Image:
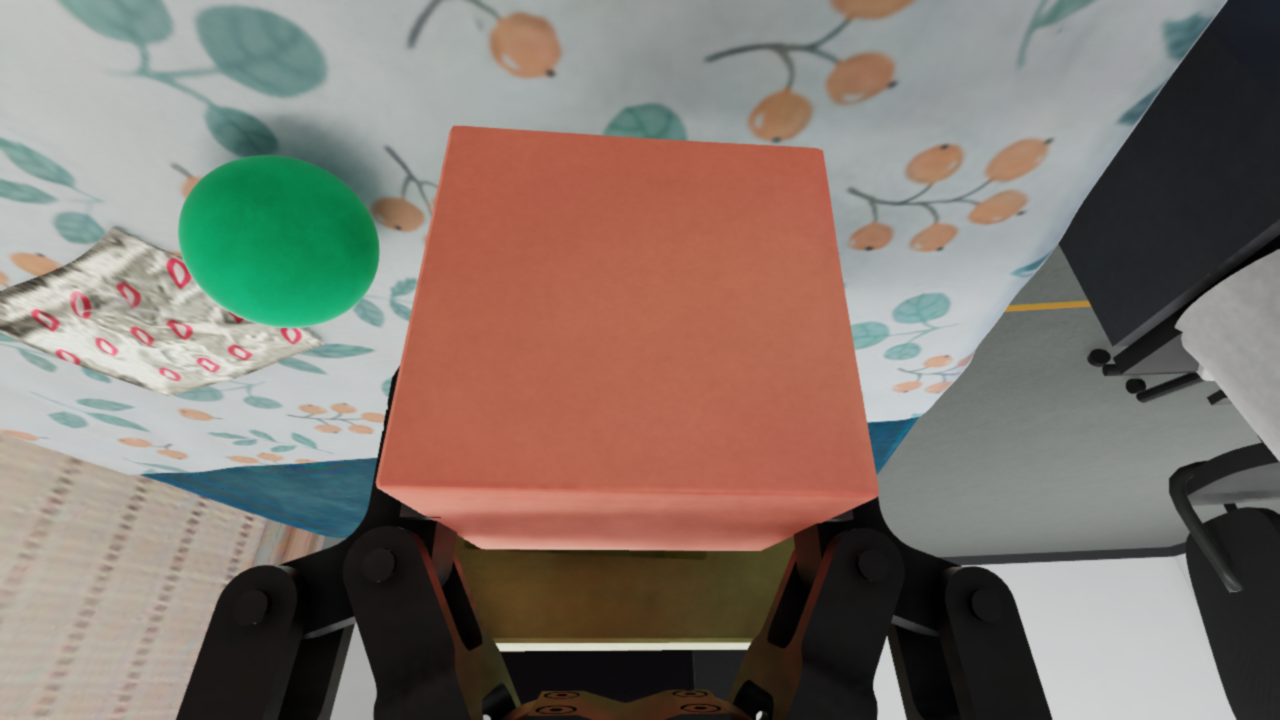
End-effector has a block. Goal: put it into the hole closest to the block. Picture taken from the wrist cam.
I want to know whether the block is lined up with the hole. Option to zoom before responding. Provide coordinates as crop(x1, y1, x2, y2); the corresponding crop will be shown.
crop(410, 190, 940, 720)
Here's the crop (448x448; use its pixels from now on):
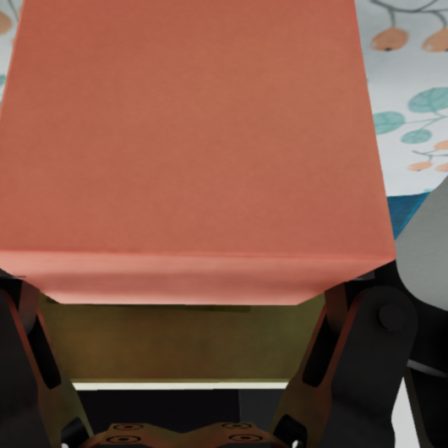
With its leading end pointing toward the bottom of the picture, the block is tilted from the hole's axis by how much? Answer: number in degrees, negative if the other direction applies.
-5
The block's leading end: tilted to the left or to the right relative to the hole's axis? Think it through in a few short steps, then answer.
Leading end at (181,195)
50 mm back along its center line: (193,124)
If it were straight, that would be at (249,115)
The difference has a component of 54.9 px to the left
At about 4.02 px/mm, that's 54.9 / 4.02 = 13.7 mm
Its back end leans asin(13.7 / 50) = 16° that way, so its leading end points to the right
Answer: right
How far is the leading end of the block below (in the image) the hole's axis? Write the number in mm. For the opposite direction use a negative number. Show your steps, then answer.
Leading end at (181,195), hole at (157,213)
Gap along the axis ≈ 26.8 mm
Pushed straight in, it lands at (158,223)
Its miss has a component of 9.6 px toward the bottom of the picture
Scale that way ≈ 2.53 px/mm
Offset = 9.6 / 2.53 = 3.8 mm
Answer: 3.8
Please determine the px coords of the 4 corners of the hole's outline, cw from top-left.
(69,120), (238,149), (251,313), (45,302)
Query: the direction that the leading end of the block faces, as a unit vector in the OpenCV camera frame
[-0.08, 0.43, 0.90]
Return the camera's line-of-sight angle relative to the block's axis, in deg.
19
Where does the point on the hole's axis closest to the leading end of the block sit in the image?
(180,185)
